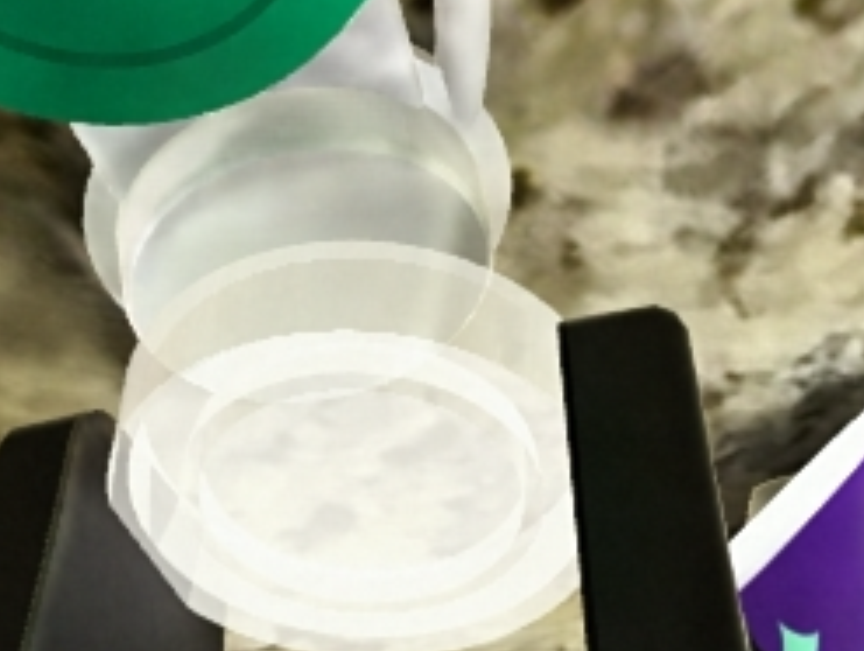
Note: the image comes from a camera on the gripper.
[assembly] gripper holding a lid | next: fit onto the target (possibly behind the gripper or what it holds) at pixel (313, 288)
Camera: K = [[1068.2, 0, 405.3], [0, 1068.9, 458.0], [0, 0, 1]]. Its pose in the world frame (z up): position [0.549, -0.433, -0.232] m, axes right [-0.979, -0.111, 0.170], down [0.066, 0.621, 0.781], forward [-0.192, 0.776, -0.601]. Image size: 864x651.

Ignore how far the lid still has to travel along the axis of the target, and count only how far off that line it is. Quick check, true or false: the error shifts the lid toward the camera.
False

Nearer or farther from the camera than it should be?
farther

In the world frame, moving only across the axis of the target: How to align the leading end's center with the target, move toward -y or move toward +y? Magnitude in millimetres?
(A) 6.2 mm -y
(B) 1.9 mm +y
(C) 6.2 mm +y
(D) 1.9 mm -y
D

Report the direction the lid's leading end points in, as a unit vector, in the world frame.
[-0.20, 0.07, -0.98]

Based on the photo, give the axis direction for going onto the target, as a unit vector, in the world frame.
[0.00, 0.00, -1.00]

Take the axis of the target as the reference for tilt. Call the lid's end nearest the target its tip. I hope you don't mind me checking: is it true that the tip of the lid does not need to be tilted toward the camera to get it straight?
No

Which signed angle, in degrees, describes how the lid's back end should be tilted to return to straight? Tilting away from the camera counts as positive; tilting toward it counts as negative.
+6°

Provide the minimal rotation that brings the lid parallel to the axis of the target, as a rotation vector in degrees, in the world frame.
[-4, -12, 0]

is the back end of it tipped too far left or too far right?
left

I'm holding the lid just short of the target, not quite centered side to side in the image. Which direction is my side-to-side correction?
Leftward.

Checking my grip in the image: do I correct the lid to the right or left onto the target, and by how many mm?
Left, 1.8 mm
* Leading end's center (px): (366, 436)
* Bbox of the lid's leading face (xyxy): [125, 237, 608, 578]
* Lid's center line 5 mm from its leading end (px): (363, 492)
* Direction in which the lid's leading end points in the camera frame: [0.02, -0.73, 0.68]
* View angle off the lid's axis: 46°
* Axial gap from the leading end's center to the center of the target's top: 12.4 mm
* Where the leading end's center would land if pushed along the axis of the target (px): (341, 306)
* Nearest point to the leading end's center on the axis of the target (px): (335, 419)
